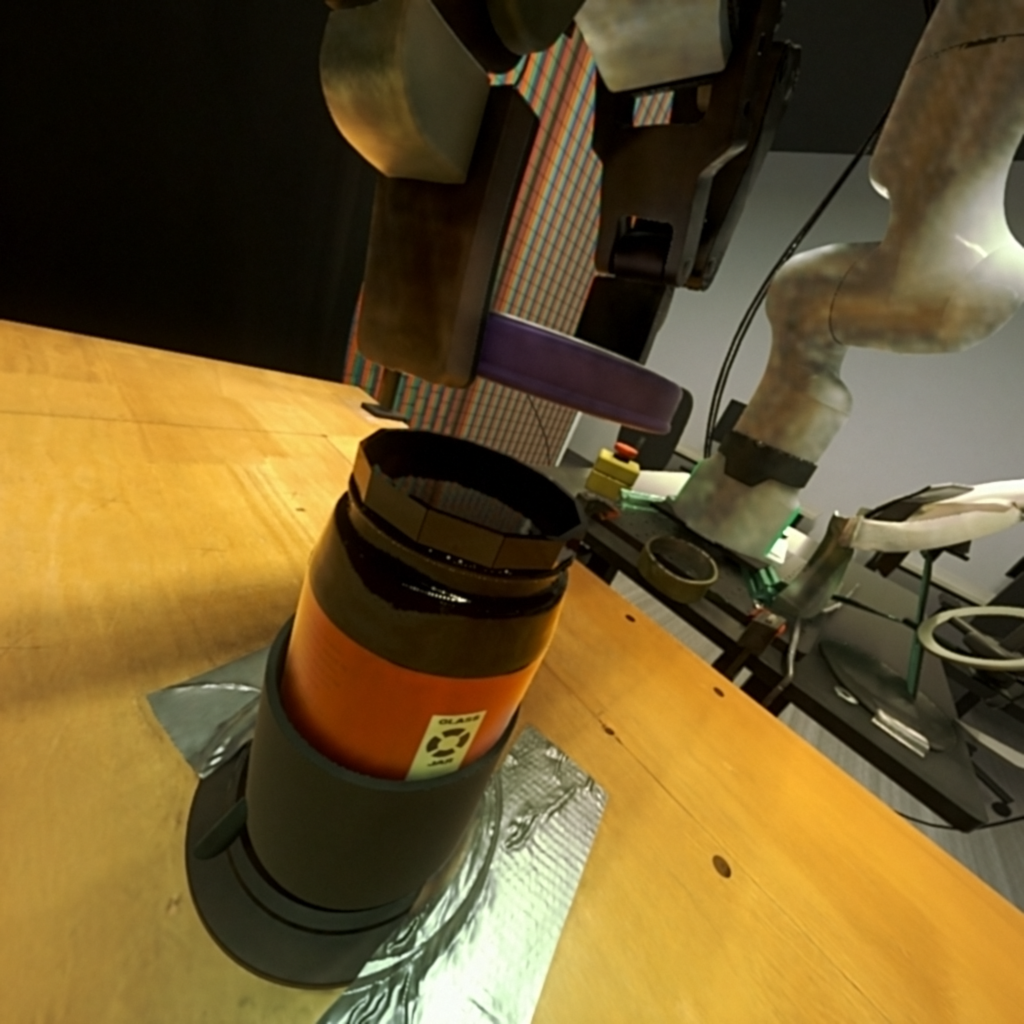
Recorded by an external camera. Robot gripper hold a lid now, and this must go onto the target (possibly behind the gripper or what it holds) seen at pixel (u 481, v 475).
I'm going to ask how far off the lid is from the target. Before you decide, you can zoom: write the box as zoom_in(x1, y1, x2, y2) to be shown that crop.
zoom_in(270, 270, 760, 760)
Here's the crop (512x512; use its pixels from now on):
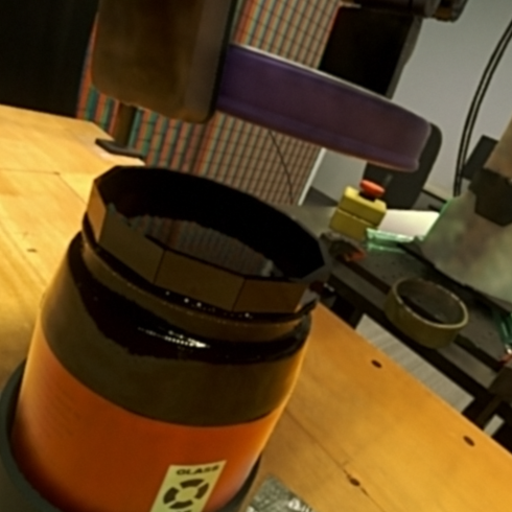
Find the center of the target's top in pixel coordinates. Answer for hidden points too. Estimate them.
(220, 214)
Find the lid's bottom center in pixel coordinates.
(269, 118)
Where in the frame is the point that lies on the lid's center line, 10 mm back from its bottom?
(284, 72)
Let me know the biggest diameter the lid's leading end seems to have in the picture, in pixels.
318 px
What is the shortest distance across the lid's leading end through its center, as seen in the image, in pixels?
17 px
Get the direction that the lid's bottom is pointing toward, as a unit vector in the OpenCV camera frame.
[-0.31, 0.89, 0.34]
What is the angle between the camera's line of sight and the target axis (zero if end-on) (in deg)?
71°
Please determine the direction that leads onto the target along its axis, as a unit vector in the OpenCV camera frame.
[-0.36, 0.85, 0.38]
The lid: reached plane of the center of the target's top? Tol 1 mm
No
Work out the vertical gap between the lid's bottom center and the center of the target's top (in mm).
25 mm
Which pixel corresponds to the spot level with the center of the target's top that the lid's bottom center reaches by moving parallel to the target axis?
(230, 218)
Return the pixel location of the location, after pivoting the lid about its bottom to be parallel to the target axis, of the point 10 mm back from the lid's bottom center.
(286, 73)
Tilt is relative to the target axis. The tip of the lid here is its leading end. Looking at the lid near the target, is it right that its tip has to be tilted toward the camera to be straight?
No
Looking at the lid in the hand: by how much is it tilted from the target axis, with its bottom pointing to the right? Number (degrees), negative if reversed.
3
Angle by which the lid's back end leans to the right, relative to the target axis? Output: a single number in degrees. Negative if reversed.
-3
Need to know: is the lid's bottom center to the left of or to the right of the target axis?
Right
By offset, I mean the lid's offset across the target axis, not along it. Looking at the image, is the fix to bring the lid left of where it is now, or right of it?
The fix is to bring it left.
